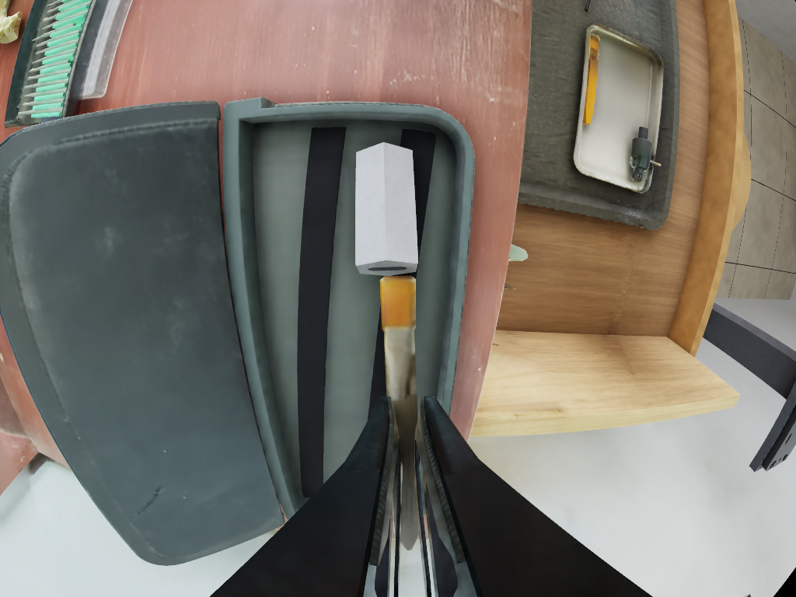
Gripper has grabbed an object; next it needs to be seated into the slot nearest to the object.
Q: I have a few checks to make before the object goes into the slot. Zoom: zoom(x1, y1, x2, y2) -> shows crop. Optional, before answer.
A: zoom(300, 220, 480, 400)
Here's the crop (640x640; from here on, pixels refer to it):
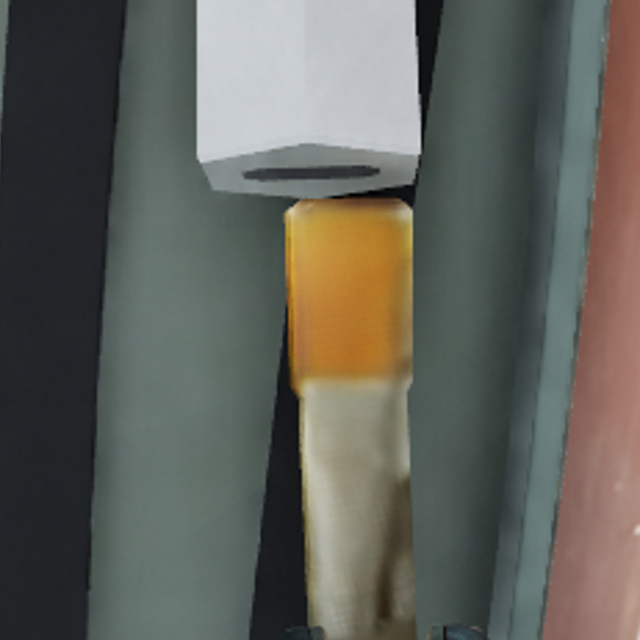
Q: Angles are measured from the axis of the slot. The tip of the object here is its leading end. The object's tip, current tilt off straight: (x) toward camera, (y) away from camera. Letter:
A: x
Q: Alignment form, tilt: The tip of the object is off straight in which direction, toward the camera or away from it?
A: The tip is off straight by 6.0° toward the camera.
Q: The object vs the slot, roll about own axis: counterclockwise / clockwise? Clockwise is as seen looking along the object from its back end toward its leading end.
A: Clockwise
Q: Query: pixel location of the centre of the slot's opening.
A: (311, 173)
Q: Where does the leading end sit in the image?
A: (348, 200)
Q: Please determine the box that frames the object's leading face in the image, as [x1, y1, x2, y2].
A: [284, 197, 411, 203]
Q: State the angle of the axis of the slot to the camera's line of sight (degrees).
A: 76.5
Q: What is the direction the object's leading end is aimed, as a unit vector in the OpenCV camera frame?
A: [-0.04, -1.00, 0.05]
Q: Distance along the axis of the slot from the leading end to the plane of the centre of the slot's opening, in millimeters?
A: 2.2 mm
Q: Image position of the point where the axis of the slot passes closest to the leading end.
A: (312, 200)
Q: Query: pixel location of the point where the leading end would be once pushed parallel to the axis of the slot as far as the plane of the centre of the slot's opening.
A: (347, 173)
